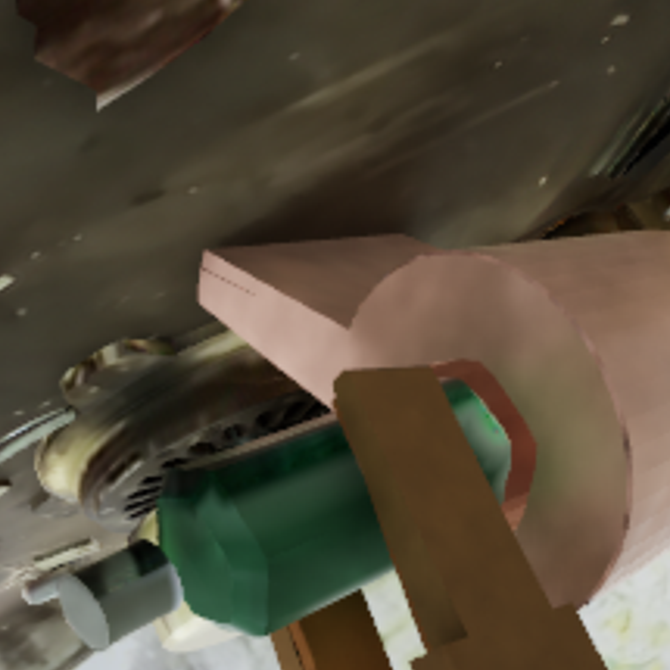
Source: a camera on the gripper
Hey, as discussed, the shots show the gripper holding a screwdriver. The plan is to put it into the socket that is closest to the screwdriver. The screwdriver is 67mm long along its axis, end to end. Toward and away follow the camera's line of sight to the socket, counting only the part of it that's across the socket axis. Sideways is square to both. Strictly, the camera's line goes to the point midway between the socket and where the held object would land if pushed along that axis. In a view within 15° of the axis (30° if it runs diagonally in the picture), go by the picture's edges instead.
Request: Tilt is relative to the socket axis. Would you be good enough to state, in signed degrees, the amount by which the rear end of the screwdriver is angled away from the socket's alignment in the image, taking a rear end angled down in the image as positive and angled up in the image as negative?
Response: +4°

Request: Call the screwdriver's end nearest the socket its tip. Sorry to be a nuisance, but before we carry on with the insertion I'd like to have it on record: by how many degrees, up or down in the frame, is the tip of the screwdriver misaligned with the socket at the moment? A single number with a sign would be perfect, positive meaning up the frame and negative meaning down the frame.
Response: +4°
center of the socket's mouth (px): [461, 448]
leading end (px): [463, 444]
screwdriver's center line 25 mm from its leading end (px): [344, 497]
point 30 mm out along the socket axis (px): [311, 497]
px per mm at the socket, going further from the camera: 4.4
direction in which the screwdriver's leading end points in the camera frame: [0.60, -0.13, 0.79]
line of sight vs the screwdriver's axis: 45°
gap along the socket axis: 2 mm
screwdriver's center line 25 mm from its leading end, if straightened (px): [339, 484]
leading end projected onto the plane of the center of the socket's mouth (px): [470, 441]
